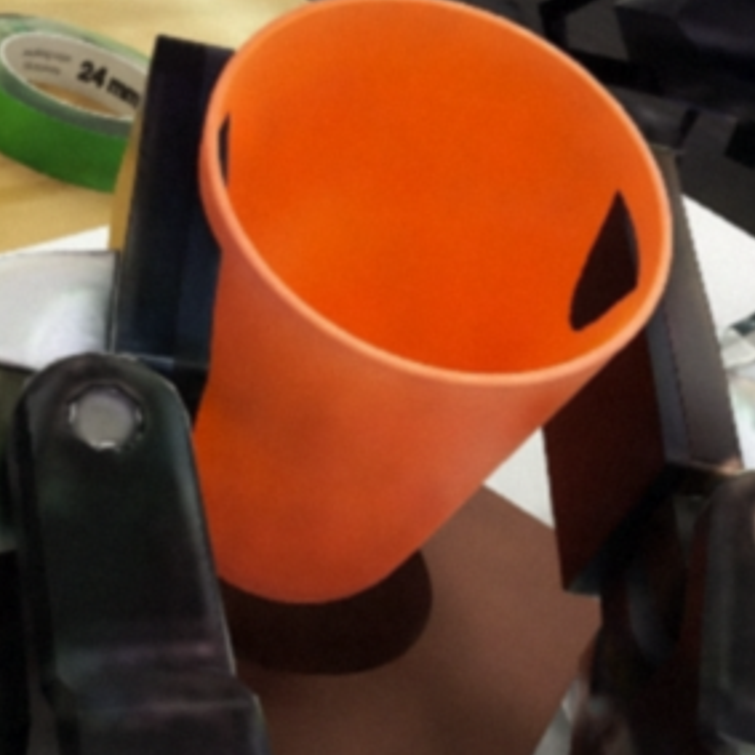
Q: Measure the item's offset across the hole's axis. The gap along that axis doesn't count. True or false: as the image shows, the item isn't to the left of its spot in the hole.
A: True
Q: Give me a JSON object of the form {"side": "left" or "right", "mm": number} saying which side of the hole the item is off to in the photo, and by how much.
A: {"side": "right", "mm": 1}
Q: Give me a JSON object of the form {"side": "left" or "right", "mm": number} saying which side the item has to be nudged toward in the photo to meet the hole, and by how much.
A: {"side": "left", "mm": 1}
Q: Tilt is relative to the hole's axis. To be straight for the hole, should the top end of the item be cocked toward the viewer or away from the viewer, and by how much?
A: Away from the viewer, 26°
